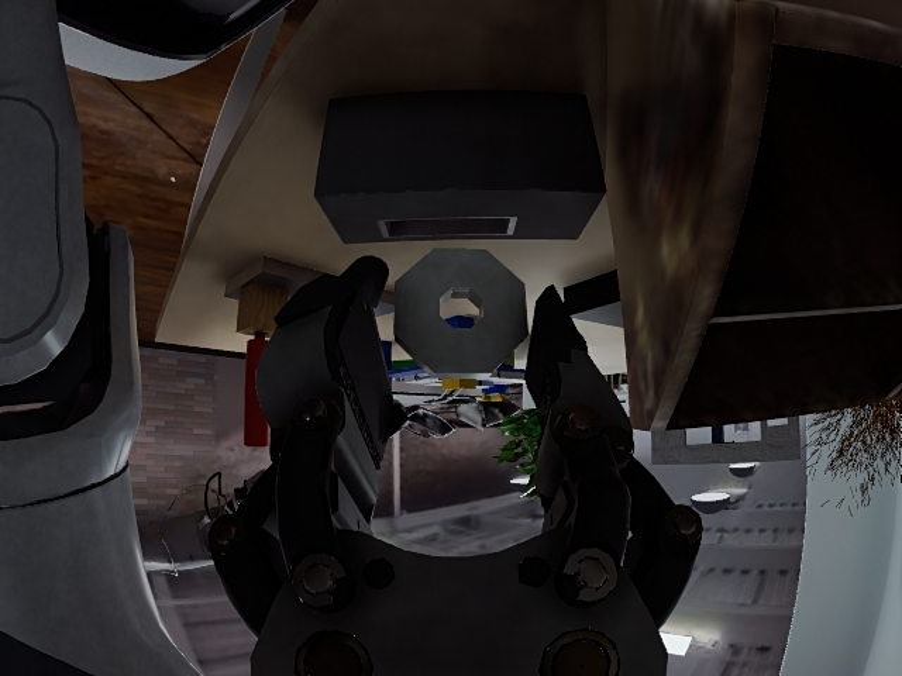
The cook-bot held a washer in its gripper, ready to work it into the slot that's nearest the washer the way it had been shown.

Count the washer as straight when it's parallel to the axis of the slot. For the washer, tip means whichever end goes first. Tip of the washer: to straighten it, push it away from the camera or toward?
Toward

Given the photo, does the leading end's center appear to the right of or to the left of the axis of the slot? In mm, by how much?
3.8 mm right

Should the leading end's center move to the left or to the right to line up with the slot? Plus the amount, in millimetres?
3.8 mm left

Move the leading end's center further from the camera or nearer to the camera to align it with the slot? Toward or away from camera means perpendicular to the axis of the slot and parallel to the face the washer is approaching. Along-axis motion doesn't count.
Further

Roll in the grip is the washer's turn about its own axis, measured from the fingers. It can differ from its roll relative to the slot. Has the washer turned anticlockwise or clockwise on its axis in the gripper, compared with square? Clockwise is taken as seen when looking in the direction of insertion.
Clockwise

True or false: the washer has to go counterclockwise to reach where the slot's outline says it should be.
True.

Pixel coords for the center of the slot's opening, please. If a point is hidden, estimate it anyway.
(447, 227)

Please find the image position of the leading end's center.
(458, 254)

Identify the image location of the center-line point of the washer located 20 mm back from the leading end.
(460, 312)

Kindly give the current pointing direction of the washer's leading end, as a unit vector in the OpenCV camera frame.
[-0.01, -0.96, 0.28]

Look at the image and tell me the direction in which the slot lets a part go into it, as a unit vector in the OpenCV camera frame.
[-0.01, -0.98, 0.20]

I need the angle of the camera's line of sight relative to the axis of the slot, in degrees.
64

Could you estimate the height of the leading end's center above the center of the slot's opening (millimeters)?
15.2

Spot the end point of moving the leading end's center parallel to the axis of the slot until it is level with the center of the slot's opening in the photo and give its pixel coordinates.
(458, 213)

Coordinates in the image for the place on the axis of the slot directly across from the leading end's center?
(447, 266)

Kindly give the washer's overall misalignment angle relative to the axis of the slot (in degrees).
5
